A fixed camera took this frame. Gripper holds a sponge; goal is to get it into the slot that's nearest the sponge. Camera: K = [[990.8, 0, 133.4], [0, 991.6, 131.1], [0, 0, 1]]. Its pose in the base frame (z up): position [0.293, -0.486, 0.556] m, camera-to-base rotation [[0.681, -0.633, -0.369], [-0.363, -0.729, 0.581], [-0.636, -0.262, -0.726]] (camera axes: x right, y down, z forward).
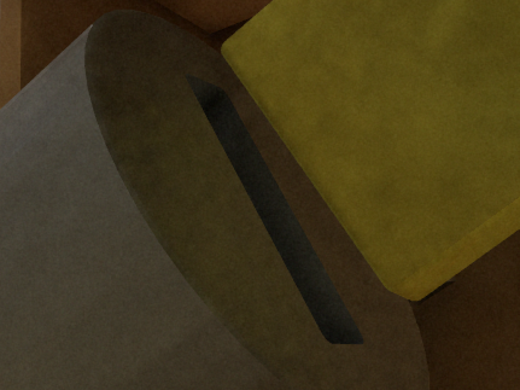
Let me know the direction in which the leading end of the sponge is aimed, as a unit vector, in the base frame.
[-0.99, -0.04, 0.12]

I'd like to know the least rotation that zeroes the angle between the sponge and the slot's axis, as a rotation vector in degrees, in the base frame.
[0, -7, -6]

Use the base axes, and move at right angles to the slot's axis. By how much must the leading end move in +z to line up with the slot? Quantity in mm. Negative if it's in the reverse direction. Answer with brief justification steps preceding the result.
Move down in the image ≈ 0.6 mm, along [-0.05, -0.87, -0.49]
Move away from the camera ≈ -0.7 mm, along [0.03, 0.49, -0.87]
z: 0.6 × -0.49 + -0.7 × -0.87 = 0.3 mm
So: 0.3

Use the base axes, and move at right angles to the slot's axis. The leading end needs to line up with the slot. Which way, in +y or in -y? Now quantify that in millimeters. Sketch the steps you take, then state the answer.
Move down in the image ≈ 0.6 mm, along [-0.05, -0.87, -0.49]
Move away from the camera ≈ -0.7 mm, along [0.03, 0.49, -0.87]
y: 0.6 × -0.87 + -0.7 × 0.49 = -0.9 mm
So: -y, 0.9 mm

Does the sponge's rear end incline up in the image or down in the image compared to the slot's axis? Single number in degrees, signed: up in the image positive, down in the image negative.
1

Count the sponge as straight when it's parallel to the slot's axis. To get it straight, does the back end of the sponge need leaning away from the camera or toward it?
Toward the camera

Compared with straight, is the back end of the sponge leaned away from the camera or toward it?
Away from the camera

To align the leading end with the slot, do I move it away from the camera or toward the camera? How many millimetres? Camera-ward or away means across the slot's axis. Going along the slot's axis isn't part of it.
Toward, 0.7 mm

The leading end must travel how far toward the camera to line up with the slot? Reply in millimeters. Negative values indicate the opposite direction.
0.7

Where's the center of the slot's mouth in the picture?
x=270, y=201

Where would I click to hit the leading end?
x=308, y=169

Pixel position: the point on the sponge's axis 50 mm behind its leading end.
x=496, y=21

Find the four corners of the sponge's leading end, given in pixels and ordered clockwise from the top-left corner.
x=213, y=46, x=246, y=71, x=414, y=307, x=387, y=294

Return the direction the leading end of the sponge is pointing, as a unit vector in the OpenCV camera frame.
[-0.74, 0.63, 0.25]

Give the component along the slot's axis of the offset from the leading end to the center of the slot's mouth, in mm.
11.5 mm

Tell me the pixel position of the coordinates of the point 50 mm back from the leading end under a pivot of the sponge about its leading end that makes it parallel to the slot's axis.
x=500, y=26
